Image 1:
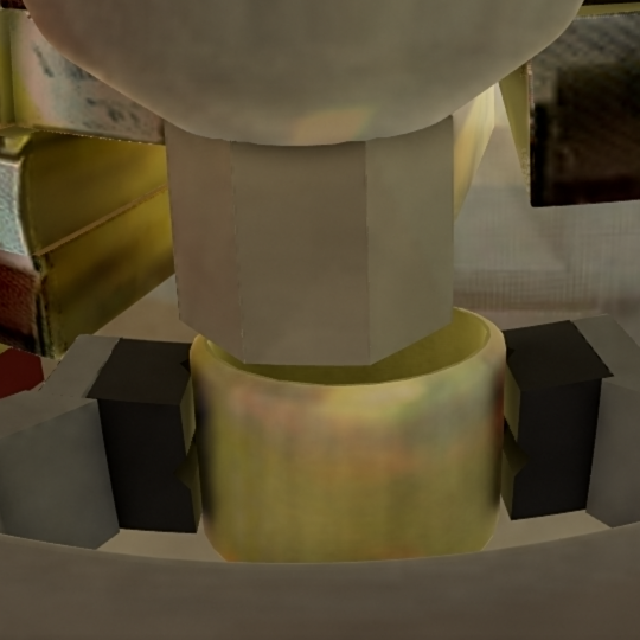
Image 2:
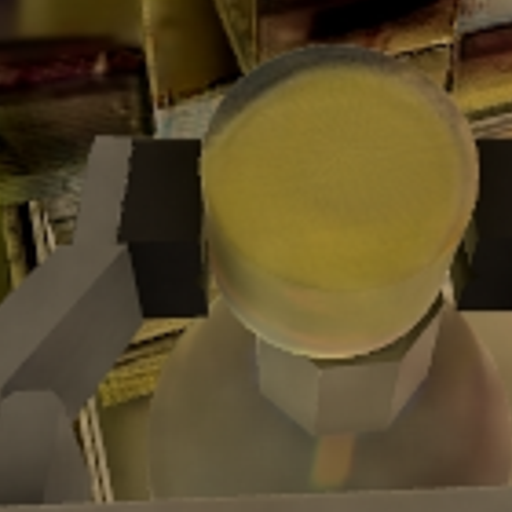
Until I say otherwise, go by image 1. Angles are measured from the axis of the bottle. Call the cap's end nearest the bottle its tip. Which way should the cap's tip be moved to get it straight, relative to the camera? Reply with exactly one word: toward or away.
toward
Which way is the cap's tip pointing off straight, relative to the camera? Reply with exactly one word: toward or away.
away
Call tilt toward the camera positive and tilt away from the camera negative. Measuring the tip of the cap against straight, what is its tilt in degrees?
-11°
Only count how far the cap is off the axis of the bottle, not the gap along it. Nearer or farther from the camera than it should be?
farther
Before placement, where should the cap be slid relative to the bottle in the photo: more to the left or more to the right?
It should be slid more to the left.
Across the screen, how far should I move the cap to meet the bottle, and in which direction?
2.9 mm to the left
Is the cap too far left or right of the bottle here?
right
